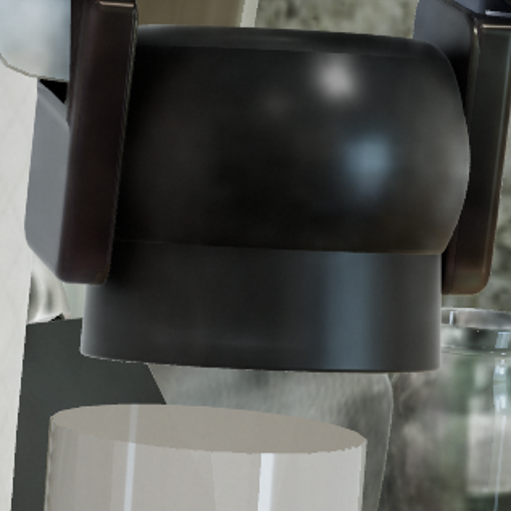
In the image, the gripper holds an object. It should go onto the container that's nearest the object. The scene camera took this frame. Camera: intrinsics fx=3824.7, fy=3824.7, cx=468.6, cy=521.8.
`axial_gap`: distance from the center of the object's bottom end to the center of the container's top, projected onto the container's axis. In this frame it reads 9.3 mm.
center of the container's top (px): (209, 428)
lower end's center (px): (260, 361)
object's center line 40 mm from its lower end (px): (273, 57)
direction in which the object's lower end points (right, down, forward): [-0.05, 1.00, 0.09]
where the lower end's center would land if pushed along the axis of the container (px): (255, 431)
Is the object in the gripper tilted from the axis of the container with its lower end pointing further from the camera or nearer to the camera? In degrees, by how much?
nearer, 4.3°
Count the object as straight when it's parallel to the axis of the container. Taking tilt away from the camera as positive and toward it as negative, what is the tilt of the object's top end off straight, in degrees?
+4.3°
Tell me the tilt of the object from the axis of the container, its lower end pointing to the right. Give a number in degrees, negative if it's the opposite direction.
1.8
